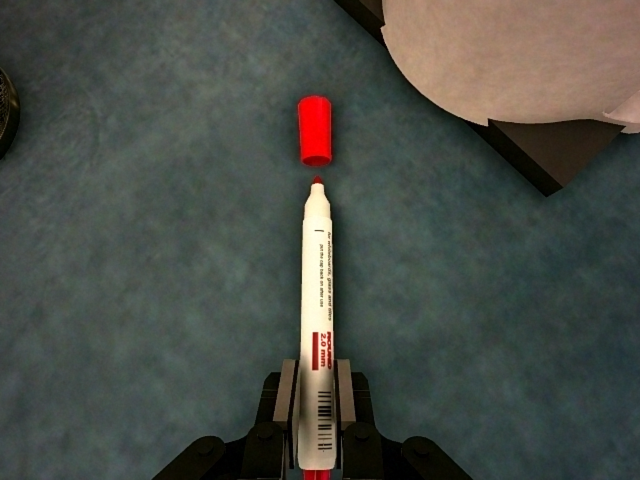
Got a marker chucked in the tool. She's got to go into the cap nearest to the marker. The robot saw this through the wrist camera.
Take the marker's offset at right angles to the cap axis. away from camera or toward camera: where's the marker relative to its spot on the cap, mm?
away from camera, 5.4 mm
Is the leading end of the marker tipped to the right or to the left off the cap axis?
right
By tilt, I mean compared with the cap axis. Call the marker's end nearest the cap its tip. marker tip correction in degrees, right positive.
-2
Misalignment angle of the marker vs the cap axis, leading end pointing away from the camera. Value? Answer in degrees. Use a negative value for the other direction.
11
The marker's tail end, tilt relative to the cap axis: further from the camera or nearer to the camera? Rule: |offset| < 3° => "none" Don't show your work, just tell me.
nearer
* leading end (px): (317, 176)
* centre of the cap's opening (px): (316, 160)
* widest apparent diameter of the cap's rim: 26 px
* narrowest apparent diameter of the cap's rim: 10 px
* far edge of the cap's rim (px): (316, 165)
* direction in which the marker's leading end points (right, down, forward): [0.00, -0.93, 0.38]
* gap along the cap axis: 6.5 mm
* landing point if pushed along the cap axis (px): (317, 164)
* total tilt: 11°
